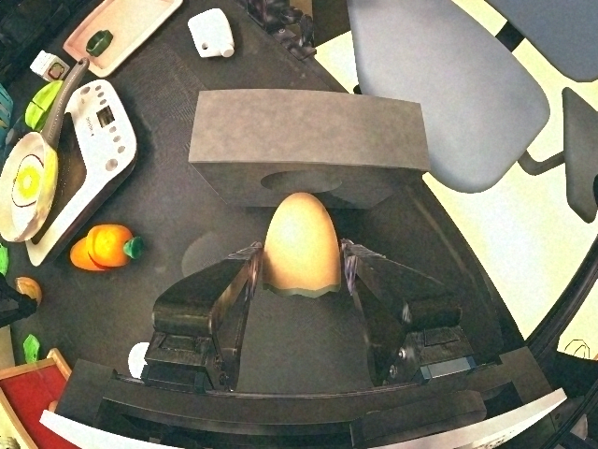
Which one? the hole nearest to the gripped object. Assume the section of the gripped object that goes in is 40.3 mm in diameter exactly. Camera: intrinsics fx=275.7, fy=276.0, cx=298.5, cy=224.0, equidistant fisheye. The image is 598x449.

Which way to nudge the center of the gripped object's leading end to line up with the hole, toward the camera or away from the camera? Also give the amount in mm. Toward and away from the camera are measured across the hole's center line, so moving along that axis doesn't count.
Toward, 5.0 mm
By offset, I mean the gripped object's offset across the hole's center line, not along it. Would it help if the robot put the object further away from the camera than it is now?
No
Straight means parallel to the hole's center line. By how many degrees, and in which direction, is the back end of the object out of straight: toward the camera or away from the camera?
9.5°, away from the camera
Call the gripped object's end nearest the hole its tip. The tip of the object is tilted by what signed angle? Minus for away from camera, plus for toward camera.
+9.5°
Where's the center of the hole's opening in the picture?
(300, 183)
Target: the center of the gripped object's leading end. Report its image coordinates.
(301, 192)
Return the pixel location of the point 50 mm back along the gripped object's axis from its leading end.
(301, 284)
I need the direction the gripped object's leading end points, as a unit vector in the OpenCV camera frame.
[0.00, -1.00, -0.03]
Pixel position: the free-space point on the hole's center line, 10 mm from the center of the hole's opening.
(300, 202)
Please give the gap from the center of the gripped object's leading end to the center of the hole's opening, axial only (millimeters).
3.5 mm
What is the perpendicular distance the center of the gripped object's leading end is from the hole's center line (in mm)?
5.0 mm
